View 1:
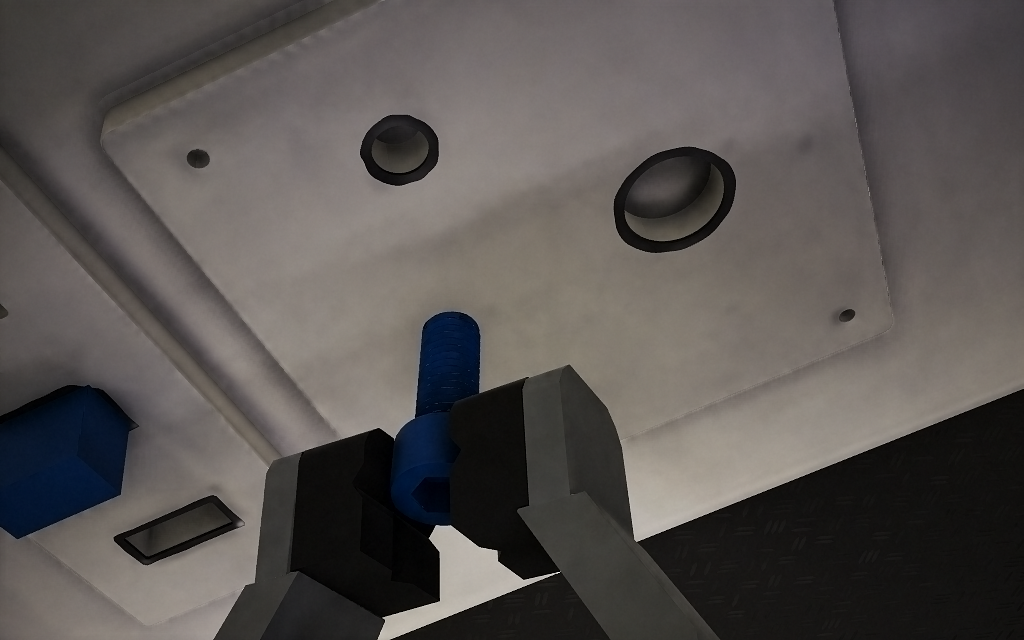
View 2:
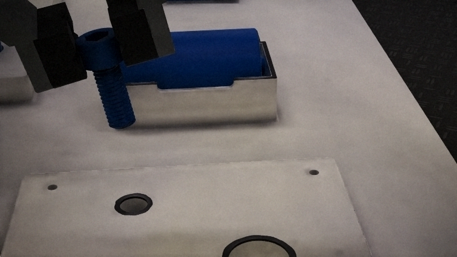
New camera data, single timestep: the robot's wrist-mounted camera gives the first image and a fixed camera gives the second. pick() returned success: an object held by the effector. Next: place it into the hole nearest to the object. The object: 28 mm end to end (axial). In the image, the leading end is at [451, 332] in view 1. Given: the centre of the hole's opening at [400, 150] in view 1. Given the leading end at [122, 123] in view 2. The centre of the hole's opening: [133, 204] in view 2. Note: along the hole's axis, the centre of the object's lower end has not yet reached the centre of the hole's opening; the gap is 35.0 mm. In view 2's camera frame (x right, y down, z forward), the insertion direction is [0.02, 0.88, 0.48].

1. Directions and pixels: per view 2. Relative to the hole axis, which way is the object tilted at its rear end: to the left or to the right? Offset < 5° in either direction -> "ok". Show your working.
Leading end at [122, 123]
20 mm back along its center line: [104, 61]
If it were straight, that would be at [116, 61]
The difference has a component of 12.4 px to the left
At about 3.55 px/mm, that's 12.4 / 3.55 = 3.5 mm
Its rear end leans asin(3.5 / 20) = 10° that way, so its leading end points to the right
So: left
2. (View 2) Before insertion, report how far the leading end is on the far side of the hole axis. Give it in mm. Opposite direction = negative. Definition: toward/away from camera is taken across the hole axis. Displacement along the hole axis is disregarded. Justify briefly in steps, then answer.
View 2: leading end at [122, 123], hole at [133, 204]
View 1: leading end at [451, 332], hole at [400, 150]
Let g be the gap along the axis, d the offset away from view 2's camera, and s the offset to the right in view 2
s ≈ -1.1 mm
In view 2 it looks 24.2 mm out along the axis: 0.83 g + 0.56 d = 24.2
In view 1 it looks 25.7 mm out along the axis: 0.53 g - 0.79 d - 0.31 s = 25.7
Solving: g = 35.0 mm, d = -8.6 mm
So: -8.6
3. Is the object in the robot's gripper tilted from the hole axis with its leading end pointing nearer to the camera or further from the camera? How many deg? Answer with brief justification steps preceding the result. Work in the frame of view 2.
If it were straight, the object would be seen about 62° from end-on
It's seen about 65° from end-on
Its rear end leans 65 - 62 = 3° further from the camera, so its leading end points nearer to the camera
So: nearer, 3°
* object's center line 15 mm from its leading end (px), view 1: [447, 413]
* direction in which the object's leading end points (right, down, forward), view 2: [0.20, 0.87, 0.46]
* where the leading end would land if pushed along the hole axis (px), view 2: [131, 219]
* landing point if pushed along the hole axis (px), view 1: [421, 192]
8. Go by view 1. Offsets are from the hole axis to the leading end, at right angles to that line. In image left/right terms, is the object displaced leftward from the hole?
No
